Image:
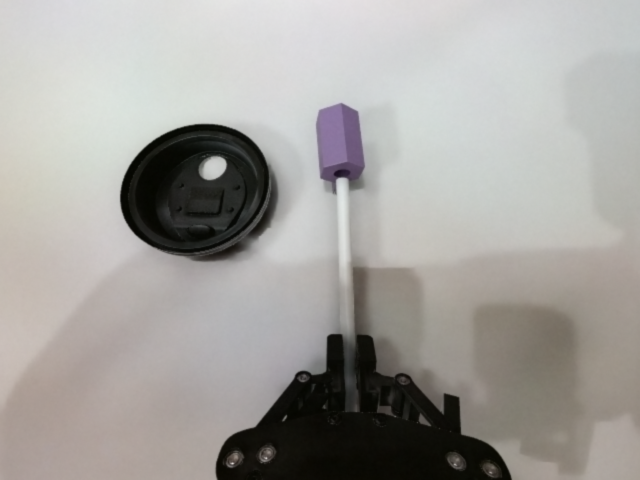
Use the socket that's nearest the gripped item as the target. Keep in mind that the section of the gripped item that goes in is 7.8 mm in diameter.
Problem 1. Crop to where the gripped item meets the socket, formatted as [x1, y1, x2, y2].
[310, 140, 410, 240]
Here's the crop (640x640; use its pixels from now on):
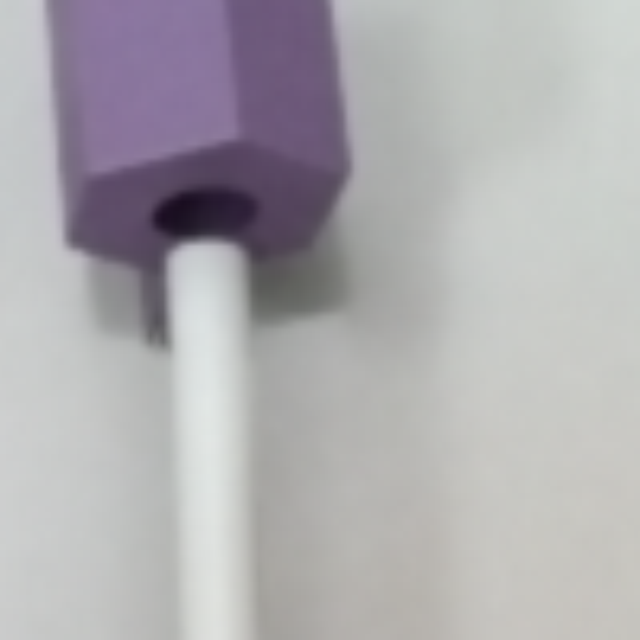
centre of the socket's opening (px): (205, 214)
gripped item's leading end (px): (207, 259)
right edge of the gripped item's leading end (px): (247, 257)
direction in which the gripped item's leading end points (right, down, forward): [0.00, -0.96, 0.29]
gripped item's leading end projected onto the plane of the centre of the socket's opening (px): (206, 249)
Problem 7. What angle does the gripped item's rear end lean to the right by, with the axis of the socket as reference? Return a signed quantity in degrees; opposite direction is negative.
-3.9
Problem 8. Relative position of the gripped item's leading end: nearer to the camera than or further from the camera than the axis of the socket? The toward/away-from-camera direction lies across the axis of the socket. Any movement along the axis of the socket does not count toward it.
further
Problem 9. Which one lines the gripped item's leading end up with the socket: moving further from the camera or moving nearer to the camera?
nearer
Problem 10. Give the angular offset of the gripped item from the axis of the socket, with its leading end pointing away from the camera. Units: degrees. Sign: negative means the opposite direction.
1.2
